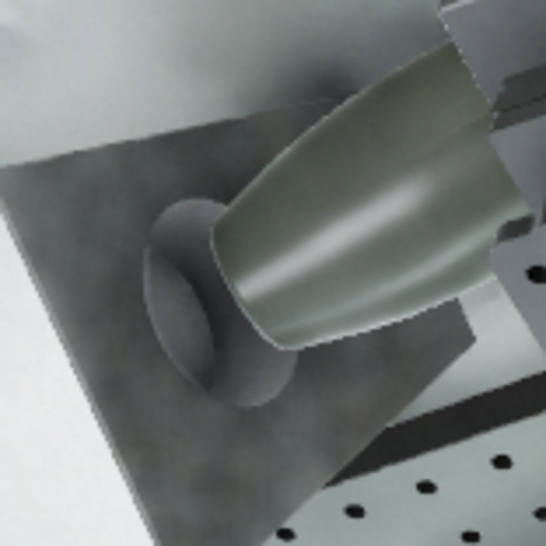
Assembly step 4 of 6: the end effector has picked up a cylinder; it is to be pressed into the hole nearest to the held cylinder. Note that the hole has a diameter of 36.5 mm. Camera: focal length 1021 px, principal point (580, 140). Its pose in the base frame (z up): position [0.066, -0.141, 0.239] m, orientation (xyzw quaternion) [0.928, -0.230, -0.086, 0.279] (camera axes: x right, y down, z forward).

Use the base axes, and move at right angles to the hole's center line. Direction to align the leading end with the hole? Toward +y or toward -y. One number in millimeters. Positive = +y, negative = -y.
-0.5
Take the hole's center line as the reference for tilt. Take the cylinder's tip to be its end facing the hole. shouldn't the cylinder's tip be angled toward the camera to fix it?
no
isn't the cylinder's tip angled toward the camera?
yes
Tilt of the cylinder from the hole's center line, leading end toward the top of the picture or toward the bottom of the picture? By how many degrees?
7.1° down
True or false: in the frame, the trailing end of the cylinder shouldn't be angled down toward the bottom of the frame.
False
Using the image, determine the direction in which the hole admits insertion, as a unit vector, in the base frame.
[-1.00, 0.00, 0.00]
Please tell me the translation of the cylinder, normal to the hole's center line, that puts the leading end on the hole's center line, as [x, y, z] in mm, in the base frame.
[0.0, -0.5, 0.0]
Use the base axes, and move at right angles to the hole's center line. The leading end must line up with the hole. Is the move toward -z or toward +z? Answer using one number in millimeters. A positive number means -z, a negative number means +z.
0.0
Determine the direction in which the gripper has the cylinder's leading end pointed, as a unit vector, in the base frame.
[-0.92, 0.09, 0.39]
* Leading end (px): (248, 288)
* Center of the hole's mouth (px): (227, 299)
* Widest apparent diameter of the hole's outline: 218 px
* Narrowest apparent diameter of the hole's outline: 143 px
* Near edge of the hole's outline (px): (154, 331)
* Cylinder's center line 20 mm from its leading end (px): (354, 226)
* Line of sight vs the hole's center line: 52.5°
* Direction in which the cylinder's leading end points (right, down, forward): [-0.86, 0.50, -0.10]
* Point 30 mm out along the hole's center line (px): (374, 236)
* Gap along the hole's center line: 4.8 mm
